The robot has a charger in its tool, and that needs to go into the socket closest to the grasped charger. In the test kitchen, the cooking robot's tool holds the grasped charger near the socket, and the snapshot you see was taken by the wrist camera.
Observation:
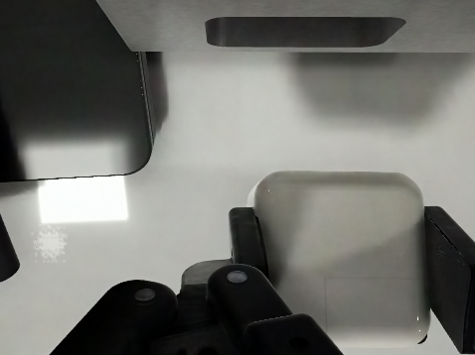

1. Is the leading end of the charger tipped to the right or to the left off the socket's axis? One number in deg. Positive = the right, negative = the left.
-1

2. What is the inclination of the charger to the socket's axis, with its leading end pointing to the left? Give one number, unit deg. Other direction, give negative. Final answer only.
1

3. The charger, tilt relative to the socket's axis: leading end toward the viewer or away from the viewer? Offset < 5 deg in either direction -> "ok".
Away

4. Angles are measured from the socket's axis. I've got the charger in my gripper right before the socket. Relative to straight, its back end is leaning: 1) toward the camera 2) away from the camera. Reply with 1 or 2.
1

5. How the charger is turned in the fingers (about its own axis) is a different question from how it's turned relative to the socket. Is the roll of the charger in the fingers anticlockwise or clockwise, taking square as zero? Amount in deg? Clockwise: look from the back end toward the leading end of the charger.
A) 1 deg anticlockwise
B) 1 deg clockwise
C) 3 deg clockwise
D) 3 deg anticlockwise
C

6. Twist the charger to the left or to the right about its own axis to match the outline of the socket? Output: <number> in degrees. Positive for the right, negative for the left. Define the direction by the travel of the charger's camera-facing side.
-4

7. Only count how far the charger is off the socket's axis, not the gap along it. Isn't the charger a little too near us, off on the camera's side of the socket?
No

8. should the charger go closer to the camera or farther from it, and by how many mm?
closer to the camera, 23.1 mm
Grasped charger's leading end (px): (330, 175)
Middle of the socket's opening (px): (299, 33)
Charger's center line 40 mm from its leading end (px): (334, 322)
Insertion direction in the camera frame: [0.01, -1.00, 0.08]
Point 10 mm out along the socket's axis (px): (299, 72)
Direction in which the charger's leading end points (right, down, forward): [0.01, -0.98, 0.20]
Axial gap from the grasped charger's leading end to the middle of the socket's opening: 35.5 mm
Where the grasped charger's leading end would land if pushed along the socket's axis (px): (329, 52)
